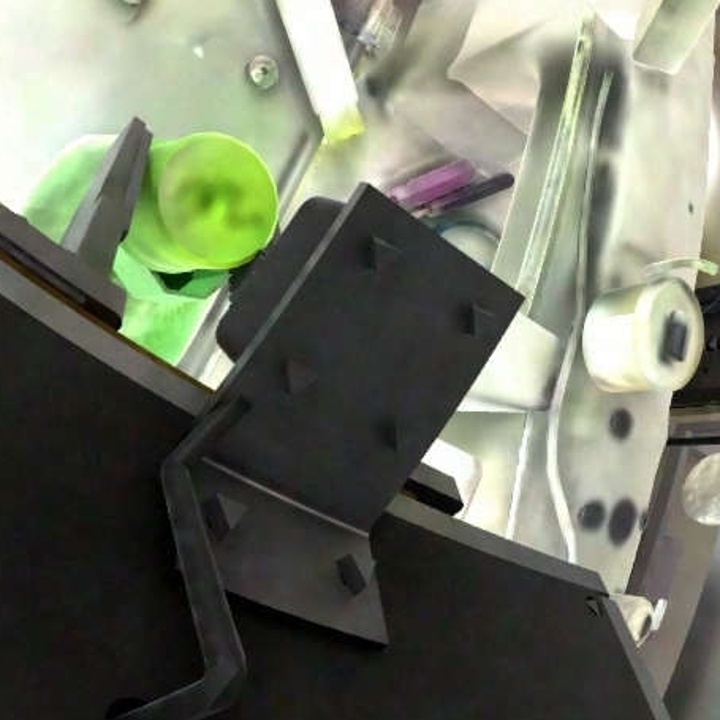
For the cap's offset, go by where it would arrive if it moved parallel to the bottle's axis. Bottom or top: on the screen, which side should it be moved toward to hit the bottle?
bottom
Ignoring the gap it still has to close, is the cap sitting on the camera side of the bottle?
Yes
